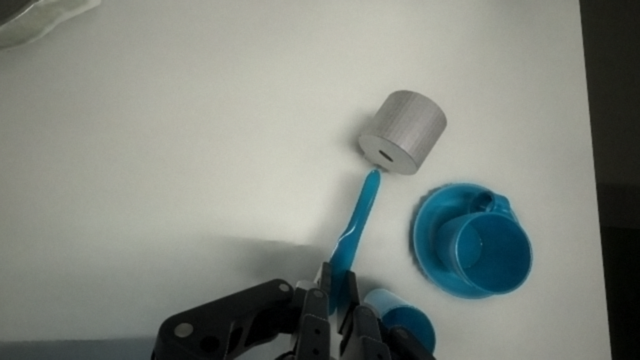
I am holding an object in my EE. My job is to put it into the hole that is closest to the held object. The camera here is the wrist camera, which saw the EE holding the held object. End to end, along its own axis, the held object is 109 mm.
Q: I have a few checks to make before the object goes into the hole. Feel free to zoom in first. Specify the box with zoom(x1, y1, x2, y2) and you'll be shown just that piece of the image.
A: zoom(320, 130, 420, 230)
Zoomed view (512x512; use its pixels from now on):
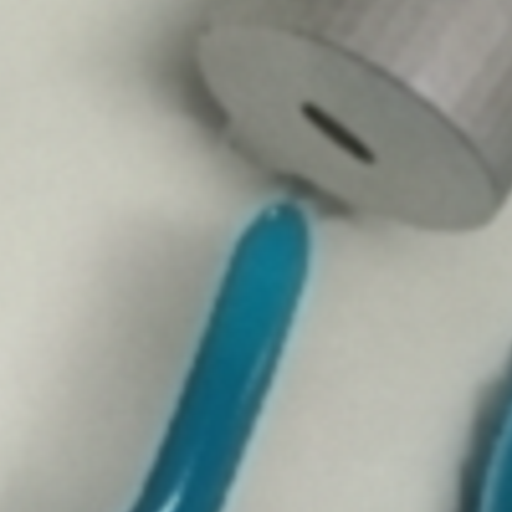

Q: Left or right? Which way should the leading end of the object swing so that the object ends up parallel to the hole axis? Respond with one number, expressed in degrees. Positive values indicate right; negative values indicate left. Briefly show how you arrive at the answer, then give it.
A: Leading end at [291, 207]
30 mm back along its center line: [221, 393]
If it were straight, that would be at [179, 371]
The difference has a component of 47.7 px right
At about 7.01 px/mm, that's 47.7 / 7.01 = 6.8 mm
Its back end leans asin(6.8 / 30) = 13° that way, so its leading end points left
Answer: +13

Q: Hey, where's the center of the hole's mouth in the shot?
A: [338, 133]

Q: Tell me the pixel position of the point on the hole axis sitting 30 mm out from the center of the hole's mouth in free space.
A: [230, 290]

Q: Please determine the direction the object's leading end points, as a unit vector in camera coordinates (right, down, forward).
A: [0.38, -0.91, 0.18]

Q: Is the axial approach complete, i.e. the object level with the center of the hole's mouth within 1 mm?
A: no
